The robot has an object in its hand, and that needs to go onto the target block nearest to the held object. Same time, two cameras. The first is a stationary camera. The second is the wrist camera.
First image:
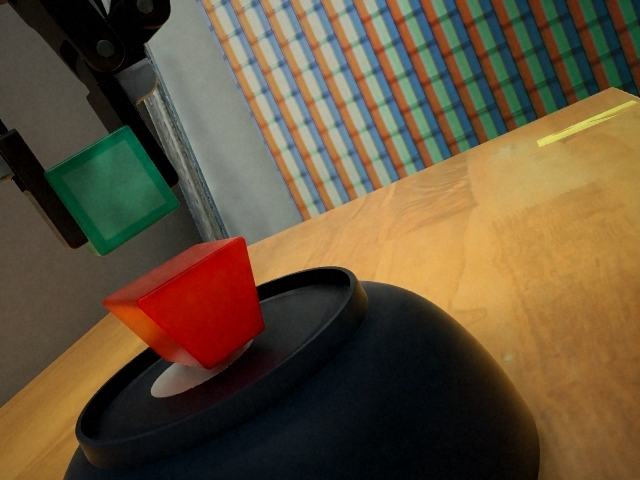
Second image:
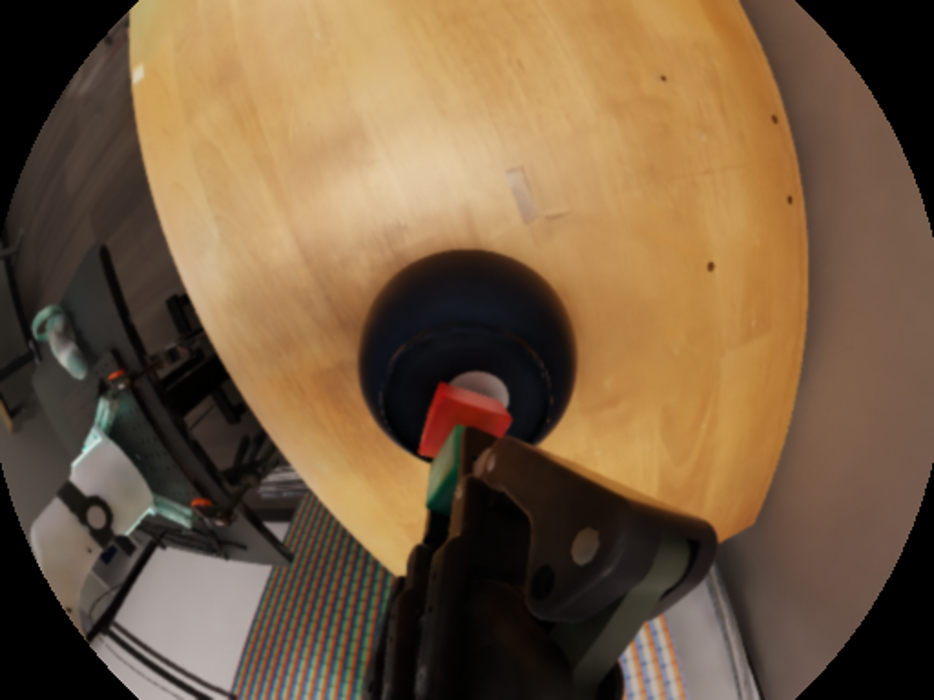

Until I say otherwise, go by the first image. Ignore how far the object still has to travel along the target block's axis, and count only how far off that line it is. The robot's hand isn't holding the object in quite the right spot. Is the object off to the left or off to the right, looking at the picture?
It's off to the left.
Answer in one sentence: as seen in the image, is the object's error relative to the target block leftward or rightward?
Its error is leftward.
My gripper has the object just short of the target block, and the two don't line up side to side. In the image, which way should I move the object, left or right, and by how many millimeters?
Right, 3.7 mm
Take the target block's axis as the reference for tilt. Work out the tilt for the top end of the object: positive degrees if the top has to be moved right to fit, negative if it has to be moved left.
+5°
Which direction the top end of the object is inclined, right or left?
It is inclined to the left.
